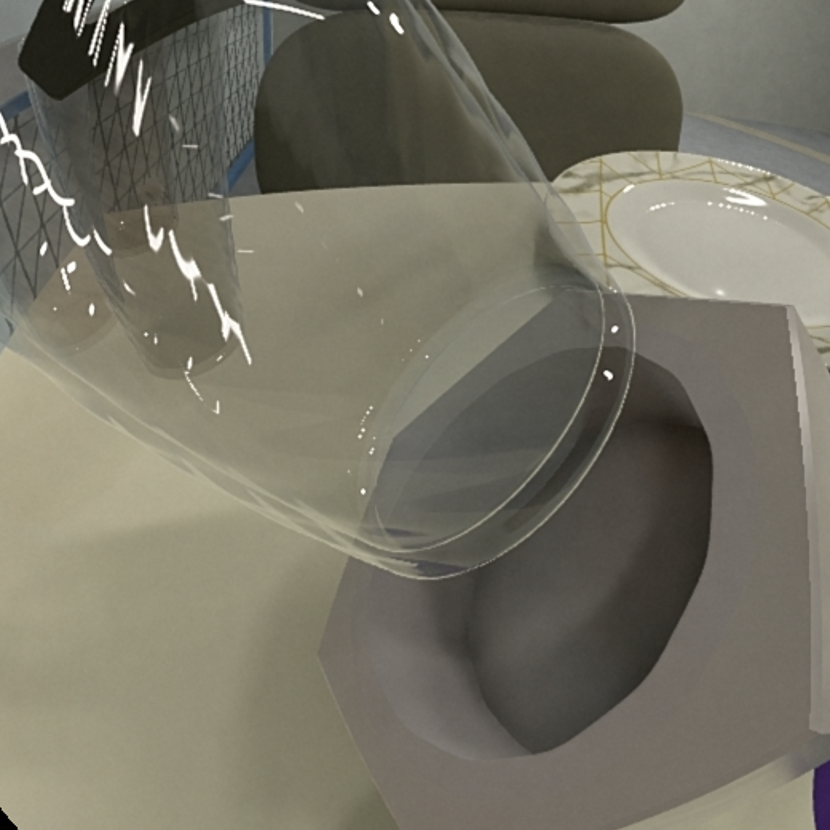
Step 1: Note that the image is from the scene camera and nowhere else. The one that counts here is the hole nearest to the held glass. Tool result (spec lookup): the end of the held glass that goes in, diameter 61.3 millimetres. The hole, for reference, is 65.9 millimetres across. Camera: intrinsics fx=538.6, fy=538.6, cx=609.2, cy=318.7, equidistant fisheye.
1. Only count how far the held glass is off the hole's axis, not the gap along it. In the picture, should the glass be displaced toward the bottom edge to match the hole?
Yes
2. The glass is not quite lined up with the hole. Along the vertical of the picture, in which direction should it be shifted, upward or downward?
Downward
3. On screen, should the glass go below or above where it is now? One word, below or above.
below
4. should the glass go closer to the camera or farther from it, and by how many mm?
closer to the camera, 12 mm
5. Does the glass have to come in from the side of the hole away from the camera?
Yes
